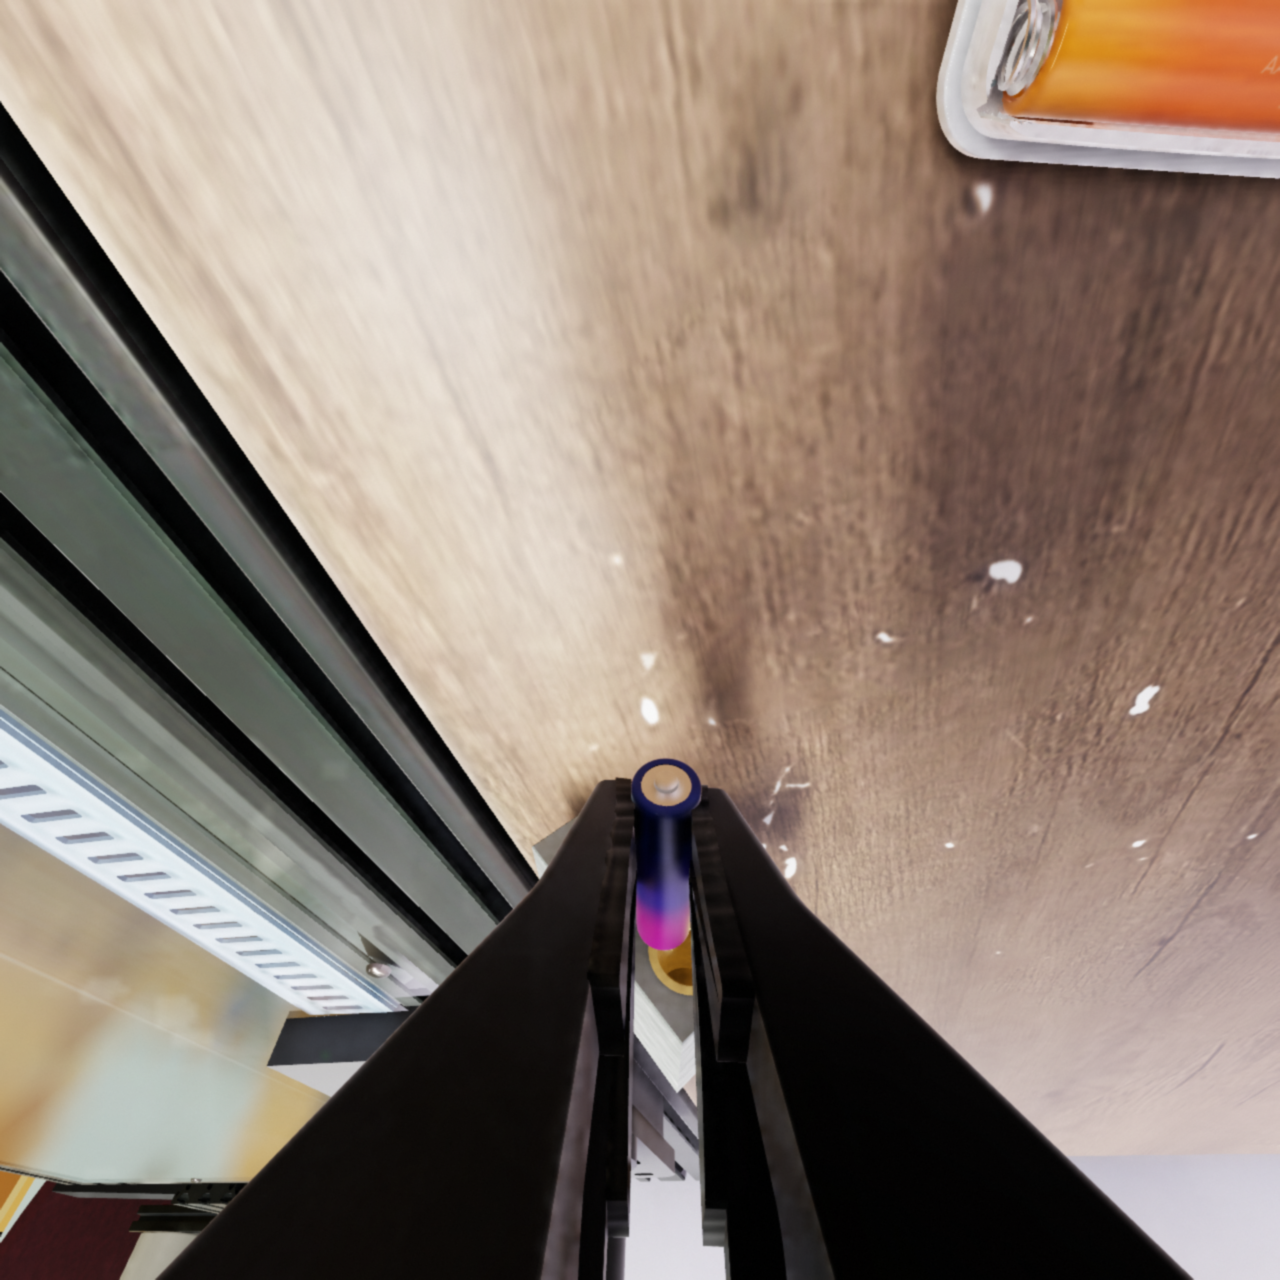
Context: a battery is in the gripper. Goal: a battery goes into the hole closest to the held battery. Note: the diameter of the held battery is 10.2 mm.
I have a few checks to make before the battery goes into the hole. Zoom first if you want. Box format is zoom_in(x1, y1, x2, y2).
zoom_in(470, 810, 730, 1070)
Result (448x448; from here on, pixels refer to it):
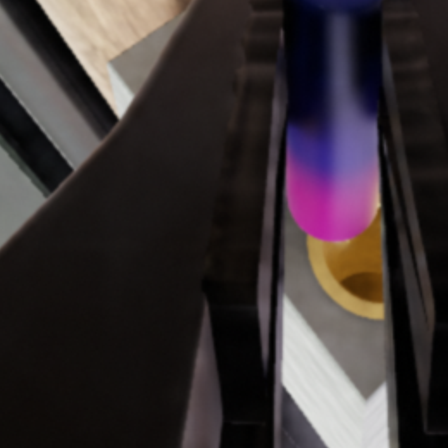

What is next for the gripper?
Move the battery 6 mm right. Then slide it straight in.

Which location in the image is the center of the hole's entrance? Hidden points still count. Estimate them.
(378, 240)

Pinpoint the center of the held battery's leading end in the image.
(333, 197)

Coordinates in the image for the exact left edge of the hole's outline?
(321, 234)

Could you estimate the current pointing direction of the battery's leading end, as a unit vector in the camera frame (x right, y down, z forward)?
[0.02, 0.77, 0.64]

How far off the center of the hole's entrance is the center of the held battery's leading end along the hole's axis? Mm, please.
12 mm

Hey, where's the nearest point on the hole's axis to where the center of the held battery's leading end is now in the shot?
(383, 196)

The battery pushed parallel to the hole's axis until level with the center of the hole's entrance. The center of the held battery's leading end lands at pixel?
(331, 241)
